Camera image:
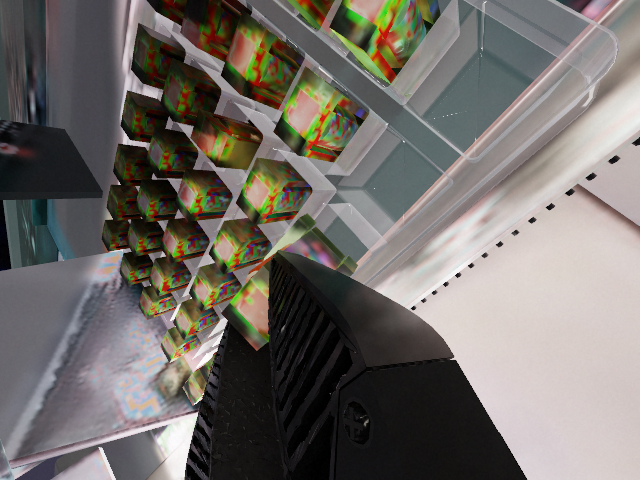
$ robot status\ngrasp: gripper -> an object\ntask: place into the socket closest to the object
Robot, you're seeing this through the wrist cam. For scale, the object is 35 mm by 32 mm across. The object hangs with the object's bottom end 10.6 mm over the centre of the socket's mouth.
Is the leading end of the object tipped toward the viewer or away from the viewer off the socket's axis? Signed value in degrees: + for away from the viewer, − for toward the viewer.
6

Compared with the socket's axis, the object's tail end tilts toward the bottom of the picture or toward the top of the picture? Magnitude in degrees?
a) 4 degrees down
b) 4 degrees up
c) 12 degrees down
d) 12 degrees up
c

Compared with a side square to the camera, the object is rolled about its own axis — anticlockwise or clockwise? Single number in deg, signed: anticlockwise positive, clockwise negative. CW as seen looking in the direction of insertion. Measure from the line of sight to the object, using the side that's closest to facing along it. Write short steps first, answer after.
Across its leading end, its midline runs from [296, 233] to [336, 275]
Square to the camera, that would run from [295, 234] to [337, 275]
So it's rolled about 1° clockwise
Answer: -1

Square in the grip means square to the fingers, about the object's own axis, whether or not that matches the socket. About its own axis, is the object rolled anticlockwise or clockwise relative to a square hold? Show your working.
Across its leading end, its midline runs from [296, 233] to [336, 275]
Square in the fingers, that would run from [294, 235] to [338, 274]
So it's rolled about 5° clockwise
Answer: Clockwise

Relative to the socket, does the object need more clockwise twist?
No.

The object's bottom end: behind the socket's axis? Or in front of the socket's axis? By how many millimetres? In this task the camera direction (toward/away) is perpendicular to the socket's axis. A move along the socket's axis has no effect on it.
0.5 mm in front

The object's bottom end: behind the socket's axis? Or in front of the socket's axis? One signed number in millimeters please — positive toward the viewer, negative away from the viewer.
0.5

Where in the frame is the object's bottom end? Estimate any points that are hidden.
[316, 254]

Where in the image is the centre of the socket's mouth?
[325, 251]

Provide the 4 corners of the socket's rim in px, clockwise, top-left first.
[323, 200], [374, 255], [328, 298], [287, 247]

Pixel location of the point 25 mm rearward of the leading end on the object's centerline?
[295, 276]

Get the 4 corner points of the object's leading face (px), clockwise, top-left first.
[310, 217], [353, 261], [321, 288], [282, 248]

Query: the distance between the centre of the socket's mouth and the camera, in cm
13.9 cm

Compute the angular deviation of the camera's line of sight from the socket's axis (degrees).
34

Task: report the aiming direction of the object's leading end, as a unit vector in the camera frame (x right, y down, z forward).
[0.36, -0.33, 0.87]

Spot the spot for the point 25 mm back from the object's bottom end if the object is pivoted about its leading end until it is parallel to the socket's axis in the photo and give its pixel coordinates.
[285, 267]

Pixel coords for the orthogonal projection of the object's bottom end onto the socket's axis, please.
[315, 255]

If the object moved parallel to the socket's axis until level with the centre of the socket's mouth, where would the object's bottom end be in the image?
[326, 250]

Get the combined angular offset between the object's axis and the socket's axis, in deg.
14
